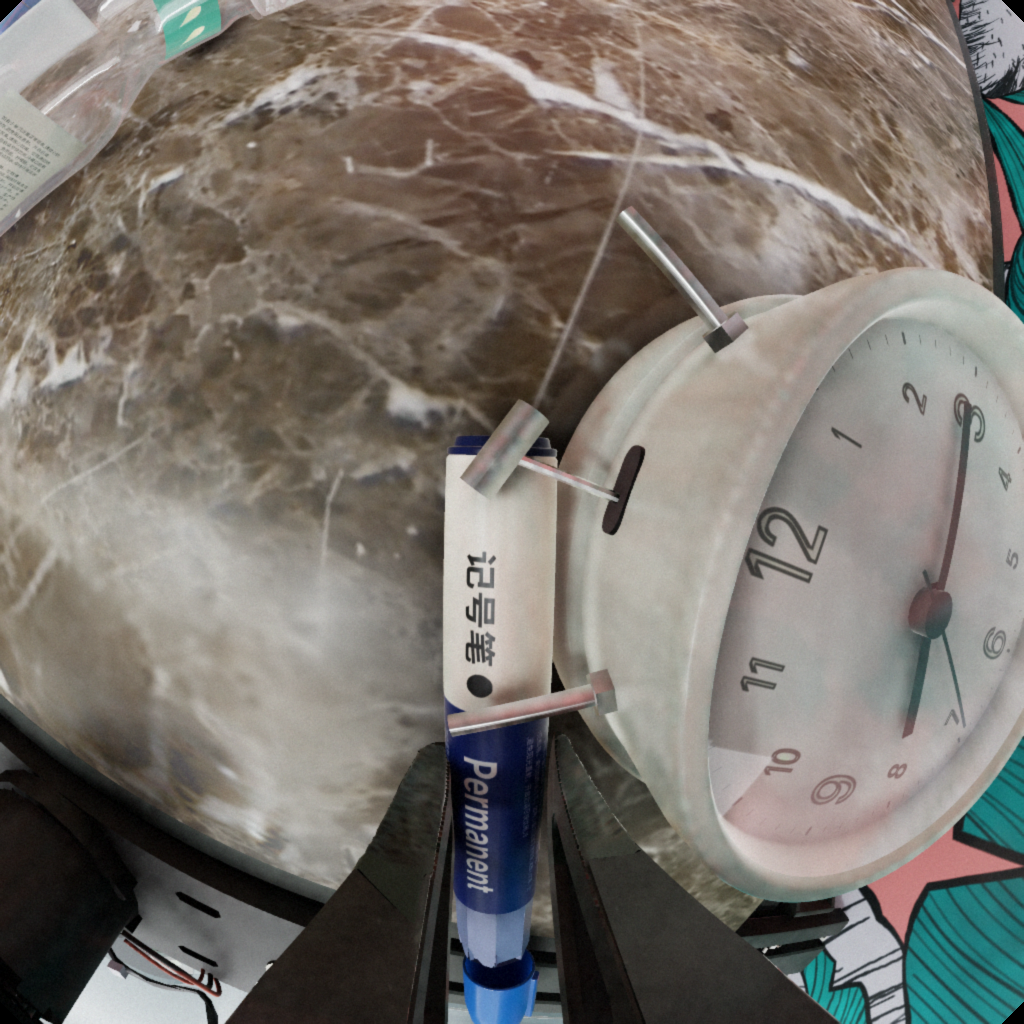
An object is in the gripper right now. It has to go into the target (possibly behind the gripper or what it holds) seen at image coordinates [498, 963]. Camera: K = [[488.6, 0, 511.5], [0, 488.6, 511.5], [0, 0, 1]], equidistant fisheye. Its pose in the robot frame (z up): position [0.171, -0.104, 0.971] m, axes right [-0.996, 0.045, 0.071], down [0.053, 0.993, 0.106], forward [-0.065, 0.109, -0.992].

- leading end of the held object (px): (494, 942)
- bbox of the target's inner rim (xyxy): [465, 940, 532, 988]
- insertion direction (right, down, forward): [-0.04, 1.00, 0.06]
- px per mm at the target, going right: 3.5
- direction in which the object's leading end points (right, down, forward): [-0.03, 0.99, 0.12]
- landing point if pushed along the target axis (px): (493, 967)
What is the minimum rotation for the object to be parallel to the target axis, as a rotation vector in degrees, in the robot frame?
[3, 0, -1]
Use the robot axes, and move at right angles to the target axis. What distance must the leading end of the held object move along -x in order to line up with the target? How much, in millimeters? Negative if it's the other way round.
1.6
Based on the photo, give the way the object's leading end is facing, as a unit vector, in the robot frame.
[0.07, 1.00, -0.02]
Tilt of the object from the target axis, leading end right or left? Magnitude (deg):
0.6 degrees right
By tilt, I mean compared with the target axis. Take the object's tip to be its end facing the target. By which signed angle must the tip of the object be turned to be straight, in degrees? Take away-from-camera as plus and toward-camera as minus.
-3.3°
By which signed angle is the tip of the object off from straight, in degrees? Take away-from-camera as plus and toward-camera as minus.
+3.3°
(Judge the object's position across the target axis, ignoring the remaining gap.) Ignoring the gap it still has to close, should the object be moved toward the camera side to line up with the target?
No
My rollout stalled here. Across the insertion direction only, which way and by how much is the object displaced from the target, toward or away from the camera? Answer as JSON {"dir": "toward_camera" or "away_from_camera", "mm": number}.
{"dir": "toward_camera", "mm": 1.7}
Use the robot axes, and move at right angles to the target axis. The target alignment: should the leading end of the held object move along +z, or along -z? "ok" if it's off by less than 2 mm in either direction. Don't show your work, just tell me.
ok
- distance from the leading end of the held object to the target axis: 2.2 mm
